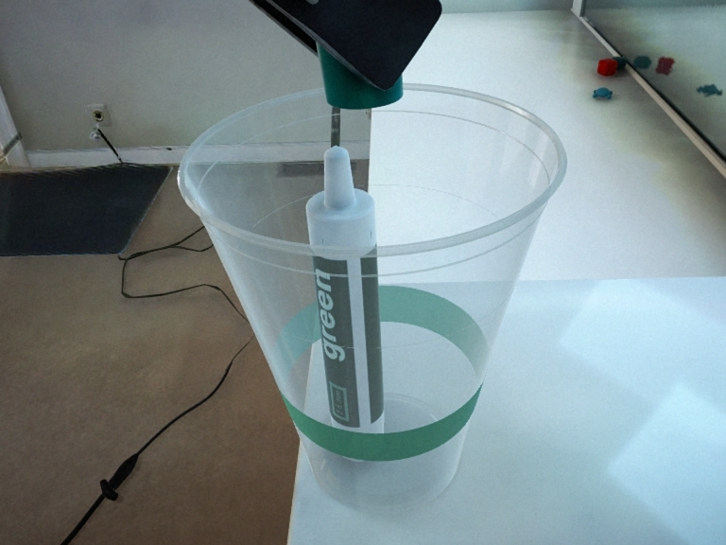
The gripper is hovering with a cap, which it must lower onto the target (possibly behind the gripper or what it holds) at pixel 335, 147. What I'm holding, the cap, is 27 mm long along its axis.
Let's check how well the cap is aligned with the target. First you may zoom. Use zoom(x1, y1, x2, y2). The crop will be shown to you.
zoom(300, 50, 430, 180)
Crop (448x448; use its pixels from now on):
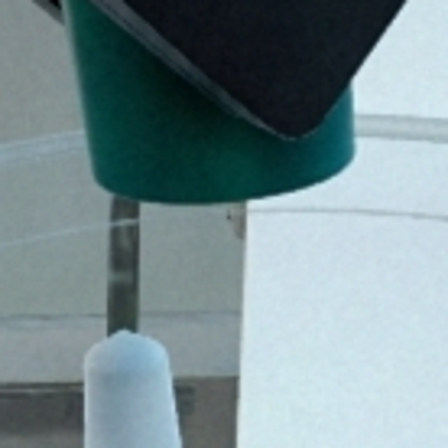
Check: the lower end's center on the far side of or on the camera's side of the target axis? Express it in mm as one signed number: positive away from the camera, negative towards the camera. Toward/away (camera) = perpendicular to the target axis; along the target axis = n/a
-2.6
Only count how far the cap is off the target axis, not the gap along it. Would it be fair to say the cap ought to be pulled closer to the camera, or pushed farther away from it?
pushed
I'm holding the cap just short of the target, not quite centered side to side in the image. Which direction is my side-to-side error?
Rightward.
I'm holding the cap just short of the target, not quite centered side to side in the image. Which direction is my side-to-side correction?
Leftward.
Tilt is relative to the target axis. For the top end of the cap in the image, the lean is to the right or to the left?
left
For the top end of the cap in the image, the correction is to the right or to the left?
right
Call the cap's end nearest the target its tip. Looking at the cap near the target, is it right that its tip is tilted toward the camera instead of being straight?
Yes
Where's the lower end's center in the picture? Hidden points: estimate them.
(223, 169)
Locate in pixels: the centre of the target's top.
(124, 337)
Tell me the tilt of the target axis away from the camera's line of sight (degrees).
66
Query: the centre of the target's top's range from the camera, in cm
16.2 cm
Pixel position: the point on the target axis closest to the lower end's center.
(110, 163)
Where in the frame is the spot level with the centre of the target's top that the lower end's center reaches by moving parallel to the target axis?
(232, 345)
